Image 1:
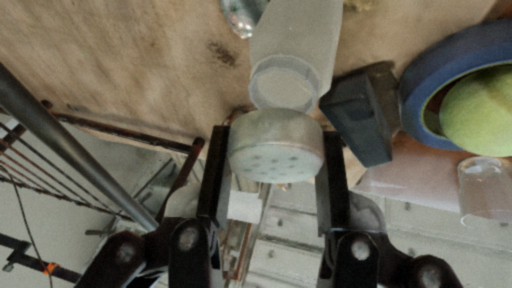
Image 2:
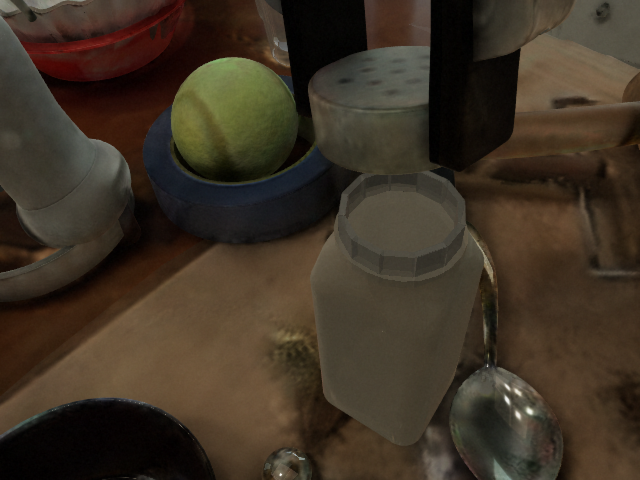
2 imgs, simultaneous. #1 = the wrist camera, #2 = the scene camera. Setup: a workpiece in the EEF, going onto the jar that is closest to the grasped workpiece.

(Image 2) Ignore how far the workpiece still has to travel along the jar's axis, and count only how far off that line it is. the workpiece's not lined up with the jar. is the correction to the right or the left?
to the right
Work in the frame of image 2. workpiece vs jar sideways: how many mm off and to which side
2.1 mm, left
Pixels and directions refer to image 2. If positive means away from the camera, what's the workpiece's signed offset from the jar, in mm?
+1.1 mm
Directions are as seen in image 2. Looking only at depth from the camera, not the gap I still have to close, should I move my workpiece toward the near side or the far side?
Toward the near side.
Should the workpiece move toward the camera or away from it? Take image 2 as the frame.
toward
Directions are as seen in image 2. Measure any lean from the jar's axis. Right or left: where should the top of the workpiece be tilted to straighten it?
right
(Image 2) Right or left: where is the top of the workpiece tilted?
left
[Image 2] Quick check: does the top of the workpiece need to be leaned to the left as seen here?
No.
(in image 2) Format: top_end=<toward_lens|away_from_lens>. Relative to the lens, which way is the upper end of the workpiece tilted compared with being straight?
top_end=away_from_lens
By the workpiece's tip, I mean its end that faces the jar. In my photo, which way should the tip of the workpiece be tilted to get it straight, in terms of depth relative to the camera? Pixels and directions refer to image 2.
Away from the camera
